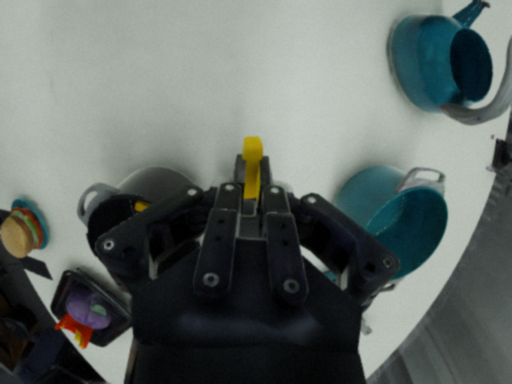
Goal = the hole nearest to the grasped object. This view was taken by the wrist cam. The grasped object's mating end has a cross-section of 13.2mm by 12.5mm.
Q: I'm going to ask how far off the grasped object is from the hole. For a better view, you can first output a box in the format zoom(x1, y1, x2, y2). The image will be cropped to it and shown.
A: zoom(190, 130, 290, 230)
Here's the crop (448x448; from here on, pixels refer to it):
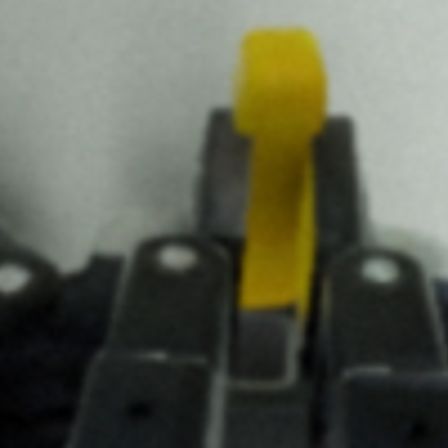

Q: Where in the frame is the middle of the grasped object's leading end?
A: [260, 288]

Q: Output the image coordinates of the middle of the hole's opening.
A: [246, 348]

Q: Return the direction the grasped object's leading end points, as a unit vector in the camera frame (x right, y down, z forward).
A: [-0.08, 0.62, 0.78]

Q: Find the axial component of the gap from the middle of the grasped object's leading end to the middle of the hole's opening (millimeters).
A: 17

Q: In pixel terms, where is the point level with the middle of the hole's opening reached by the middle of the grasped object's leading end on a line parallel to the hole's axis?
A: [256, 347]

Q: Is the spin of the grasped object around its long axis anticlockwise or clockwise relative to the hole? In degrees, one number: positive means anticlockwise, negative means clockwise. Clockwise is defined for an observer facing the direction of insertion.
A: 8

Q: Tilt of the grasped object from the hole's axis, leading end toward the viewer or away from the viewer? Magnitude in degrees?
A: 2 degrees away

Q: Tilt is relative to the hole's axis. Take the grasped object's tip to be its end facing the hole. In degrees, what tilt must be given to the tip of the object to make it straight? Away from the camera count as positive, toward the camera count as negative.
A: -2°

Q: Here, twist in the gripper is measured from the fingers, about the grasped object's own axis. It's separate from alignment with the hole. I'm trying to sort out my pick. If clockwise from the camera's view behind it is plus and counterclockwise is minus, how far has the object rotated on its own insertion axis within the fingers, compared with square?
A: -8°

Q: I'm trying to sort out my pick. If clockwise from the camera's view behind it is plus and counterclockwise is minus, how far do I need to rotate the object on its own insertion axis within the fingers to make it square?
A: 8°

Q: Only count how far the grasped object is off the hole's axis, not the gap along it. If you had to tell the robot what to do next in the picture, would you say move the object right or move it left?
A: I'd say move it left.

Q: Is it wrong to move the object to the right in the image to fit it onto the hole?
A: Yes

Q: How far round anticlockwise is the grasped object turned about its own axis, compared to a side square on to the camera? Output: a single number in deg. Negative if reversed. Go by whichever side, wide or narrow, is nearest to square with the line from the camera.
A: 10
